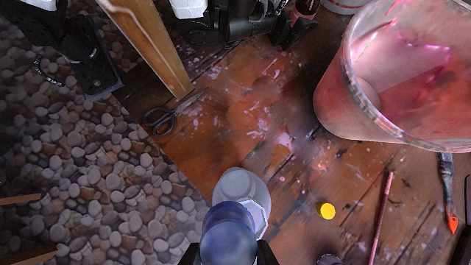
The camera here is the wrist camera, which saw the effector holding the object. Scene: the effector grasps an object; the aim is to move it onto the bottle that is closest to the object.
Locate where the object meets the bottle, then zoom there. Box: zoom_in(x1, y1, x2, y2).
zoom_in(150, 115, 300, 265)
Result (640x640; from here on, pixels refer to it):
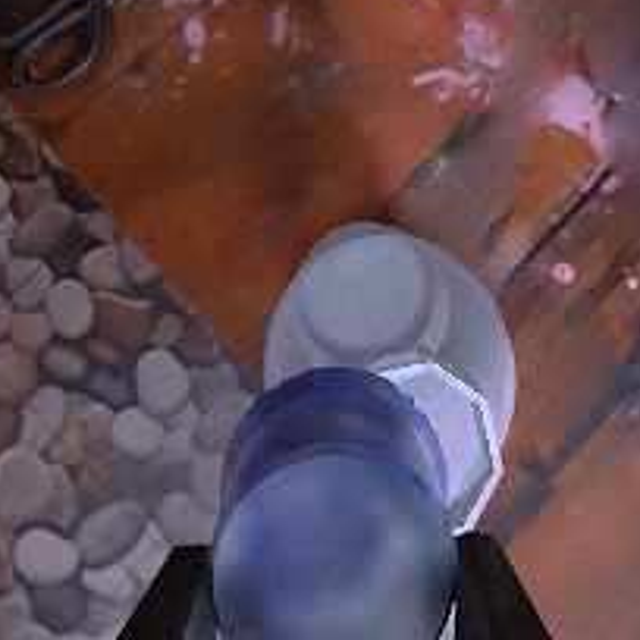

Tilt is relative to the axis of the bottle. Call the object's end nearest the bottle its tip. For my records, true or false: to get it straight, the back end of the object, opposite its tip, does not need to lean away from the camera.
True
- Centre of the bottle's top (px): (416, 454)
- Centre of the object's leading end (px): (334, 480)
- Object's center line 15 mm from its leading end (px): (333, 548)
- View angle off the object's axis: 29°
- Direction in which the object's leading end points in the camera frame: [-0.03, 0.04, 1.00]
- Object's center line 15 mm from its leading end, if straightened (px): (333, 528)
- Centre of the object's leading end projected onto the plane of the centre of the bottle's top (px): (335, 468)
